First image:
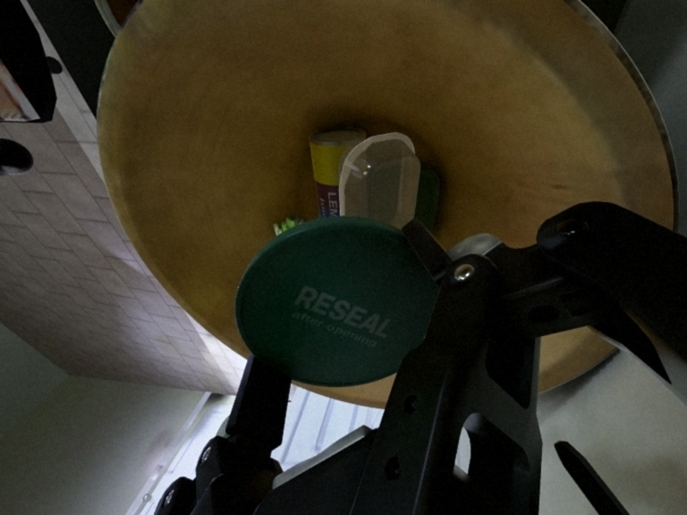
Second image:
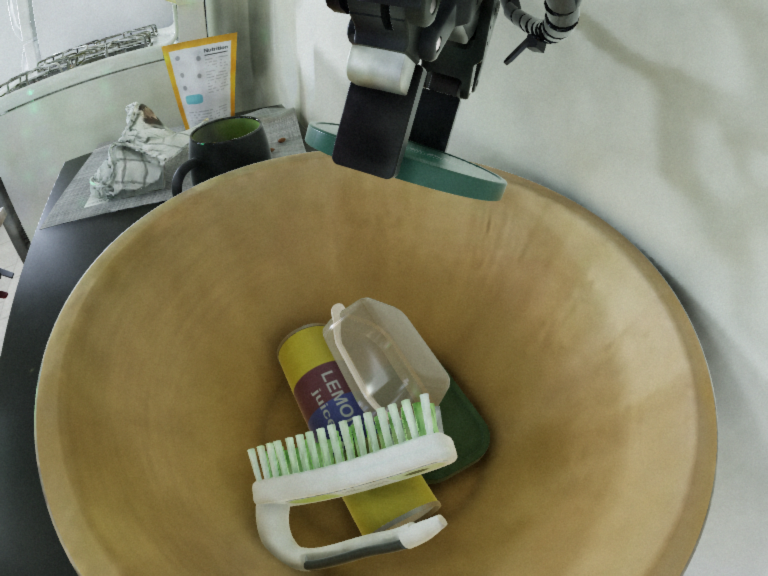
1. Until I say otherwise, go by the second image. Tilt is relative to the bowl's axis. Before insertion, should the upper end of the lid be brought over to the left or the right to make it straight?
left
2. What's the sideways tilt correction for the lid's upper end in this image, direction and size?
Left, 11.3°
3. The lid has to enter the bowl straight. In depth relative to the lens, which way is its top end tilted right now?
Away from the lens
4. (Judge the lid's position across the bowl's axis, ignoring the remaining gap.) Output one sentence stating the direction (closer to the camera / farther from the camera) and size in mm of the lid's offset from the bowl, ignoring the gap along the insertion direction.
The lid is 37 mm farther from the camera.
